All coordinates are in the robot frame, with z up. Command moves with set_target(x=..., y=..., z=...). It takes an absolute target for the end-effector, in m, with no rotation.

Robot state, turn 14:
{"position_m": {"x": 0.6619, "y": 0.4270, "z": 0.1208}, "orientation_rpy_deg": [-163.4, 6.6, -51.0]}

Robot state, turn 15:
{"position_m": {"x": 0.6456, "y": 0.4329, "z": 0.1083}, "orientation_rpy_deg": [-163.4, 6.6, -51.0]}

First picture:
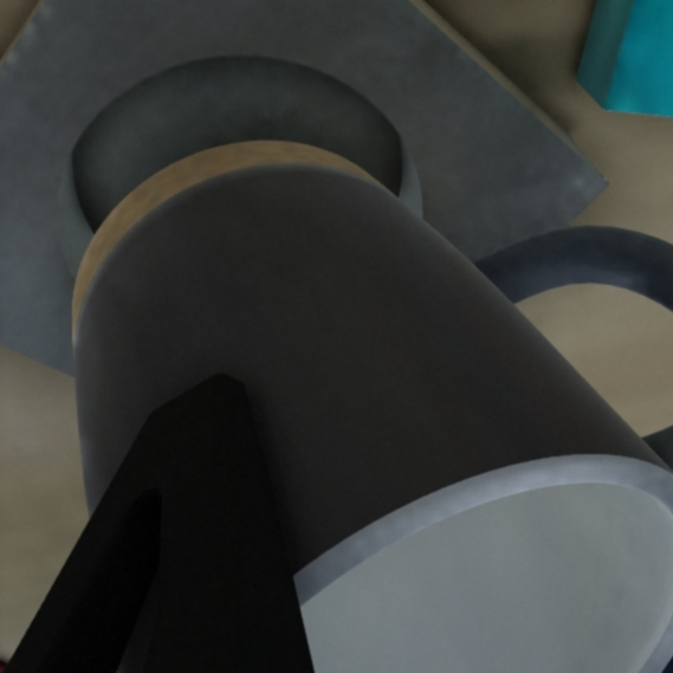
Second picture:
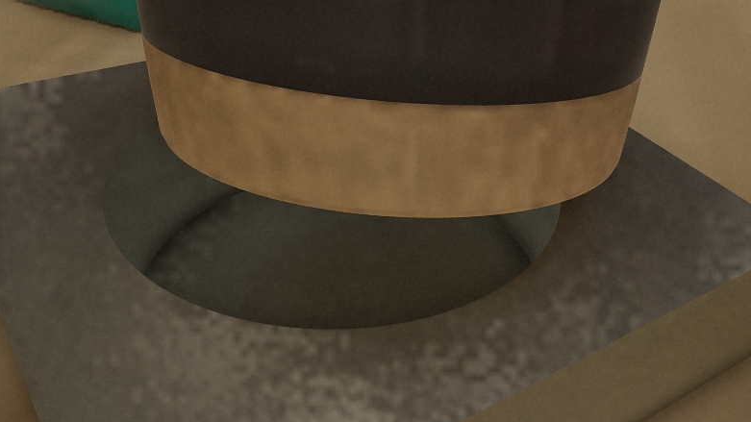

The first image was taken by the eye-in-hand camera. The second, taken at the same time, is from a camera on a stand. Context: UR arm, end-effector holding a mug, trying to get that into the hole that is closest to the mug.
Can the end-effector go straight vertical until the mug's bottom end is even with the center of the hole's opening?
set_target(x=0.6456, y=0.4329, z=0.0967)
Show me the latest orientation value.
[-163.4, 6.6, -51.0]
